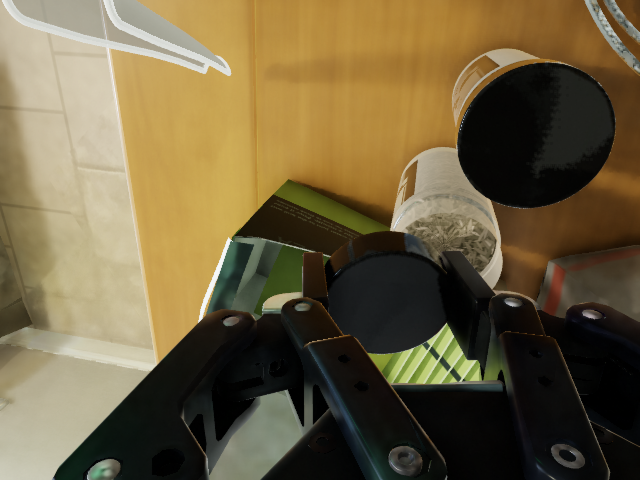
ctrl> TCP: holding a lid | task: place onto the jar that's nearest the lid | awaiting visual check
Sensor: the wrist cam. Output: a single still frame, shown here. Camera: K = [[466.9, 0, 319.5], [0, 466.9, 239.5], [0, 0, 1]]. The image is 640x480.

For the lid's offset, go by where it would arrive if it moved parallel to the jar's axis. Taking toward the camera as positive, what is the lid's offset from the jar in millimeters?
-5.4 mm

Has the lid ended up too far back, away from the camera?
Yes

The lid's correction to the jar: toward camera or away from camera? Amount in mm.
Toward camera, 5.4 mm.

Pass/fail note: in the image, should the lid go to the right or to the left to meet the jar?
To the right

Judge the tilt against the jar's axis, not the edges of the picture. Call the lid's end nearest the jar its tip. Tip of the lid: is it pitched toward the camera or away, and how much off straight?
Toward, 8°

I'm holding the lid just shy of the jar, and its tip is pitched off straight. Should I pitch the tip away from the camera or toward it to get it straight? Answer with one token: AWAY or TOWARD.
AWAY

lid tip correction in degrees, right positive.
13

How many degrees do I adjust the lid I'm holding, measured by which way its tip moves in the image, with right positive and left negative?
13°
